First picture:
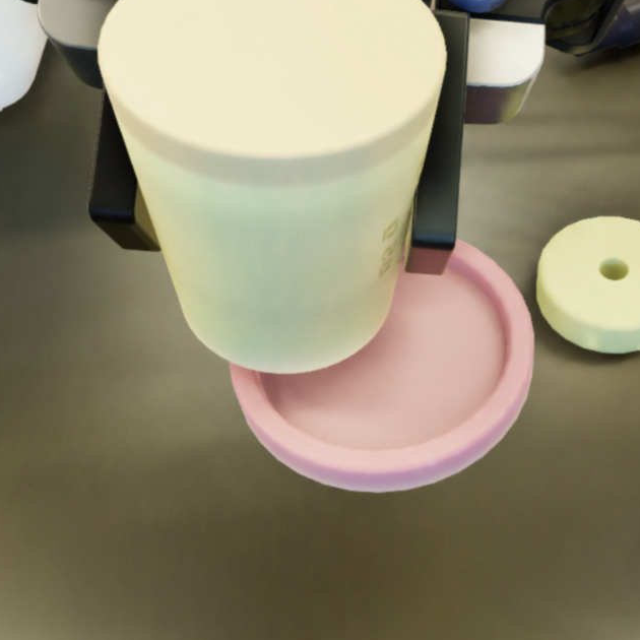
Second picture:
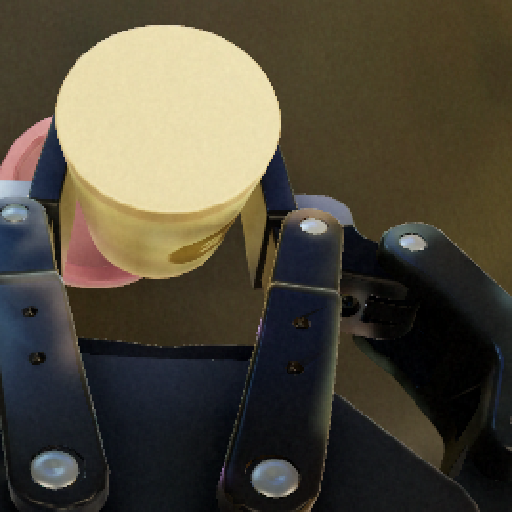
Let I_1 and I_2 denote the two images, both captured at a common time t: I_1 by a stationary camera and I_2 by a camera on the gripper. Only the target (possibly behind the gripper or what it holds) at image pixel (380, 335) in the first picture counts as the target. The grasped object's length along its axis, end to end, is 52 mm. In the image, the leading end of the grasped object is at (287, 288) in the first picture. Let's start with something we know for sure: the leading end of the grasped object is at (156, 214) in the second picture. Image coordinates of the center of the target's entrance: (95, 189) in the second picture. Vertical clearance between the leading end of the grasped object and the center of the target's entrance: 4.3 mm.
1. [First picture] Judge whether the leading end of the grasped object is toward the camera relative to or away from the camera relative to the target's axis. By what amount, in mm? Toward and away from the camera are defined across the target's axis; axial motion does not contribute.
away, 11.2 mm

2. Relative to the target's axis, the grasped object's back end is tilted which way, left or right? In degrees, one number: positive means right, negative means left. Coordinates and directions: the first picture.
8

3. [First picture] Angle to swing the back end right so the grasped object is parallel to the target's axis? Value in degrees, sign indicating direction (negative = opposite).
-8

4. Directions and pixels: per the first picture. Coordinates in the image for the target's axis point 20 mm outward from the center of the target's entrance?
(370, 261)

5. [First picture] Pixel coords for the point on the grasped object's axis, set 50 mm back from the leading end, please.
(276, 53)

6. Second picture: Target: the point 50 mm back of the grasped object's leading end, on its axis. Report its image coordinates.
(168, 115)

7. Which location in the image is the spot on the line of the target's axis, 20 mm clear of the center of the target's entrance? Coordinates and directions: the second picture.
(103, 155)

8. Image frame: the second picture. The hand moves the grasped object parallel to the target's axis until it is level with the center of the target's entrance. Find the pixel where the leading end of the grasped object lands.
(153, 220)

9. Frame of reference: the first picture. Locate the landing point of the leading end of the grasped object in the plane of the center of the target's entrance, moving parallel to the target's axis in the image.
(291, 304)

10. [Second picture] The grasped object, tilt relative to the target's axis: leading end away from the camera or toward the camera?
away

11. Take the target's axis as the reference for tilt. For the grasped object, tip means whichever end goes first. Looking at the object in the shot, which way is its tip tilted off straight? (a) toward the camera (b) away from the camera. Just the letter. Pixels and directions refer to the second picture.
b
